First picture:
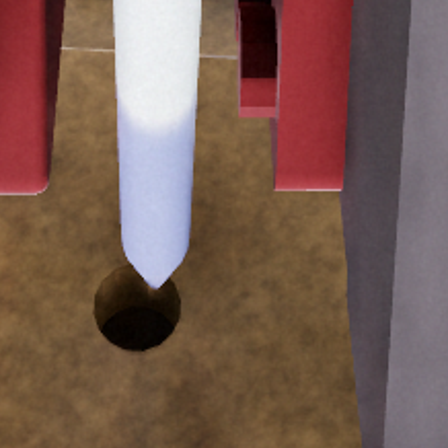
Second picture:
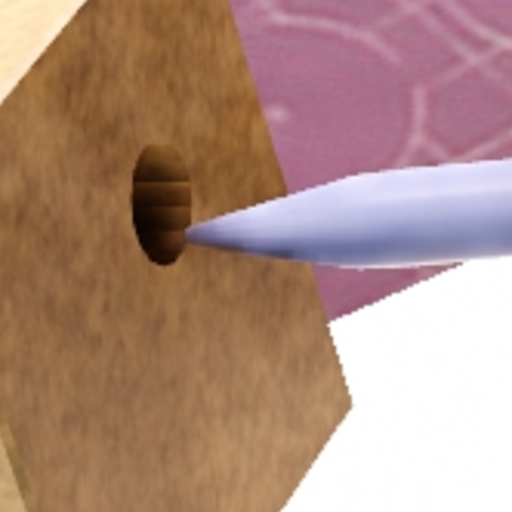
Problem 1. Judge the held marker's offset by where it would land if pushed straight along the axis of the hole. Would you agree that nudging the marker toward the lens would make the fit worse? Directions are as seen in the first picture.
No

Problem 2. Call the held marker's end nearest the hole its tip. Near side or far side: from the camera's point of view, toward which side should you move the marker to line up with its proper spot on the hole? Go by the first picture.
Near side

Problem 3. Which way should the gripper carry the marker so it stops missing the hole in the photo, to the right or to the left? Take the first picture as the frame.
It should carry it to the left.

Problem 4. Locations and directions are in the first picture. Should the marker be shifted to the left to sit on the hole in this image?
Yes

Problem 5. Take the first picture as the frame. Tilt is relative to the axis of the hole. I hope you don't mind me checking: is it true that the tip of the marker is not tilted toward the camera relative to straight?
Yes

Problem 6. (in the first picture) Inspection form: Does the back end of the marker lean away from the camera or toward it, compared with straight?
The back end leans 3° toward the camera.

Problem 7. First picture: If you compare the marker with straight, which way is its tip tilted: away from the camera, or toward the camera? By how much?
Away from the camera, 3 degrees
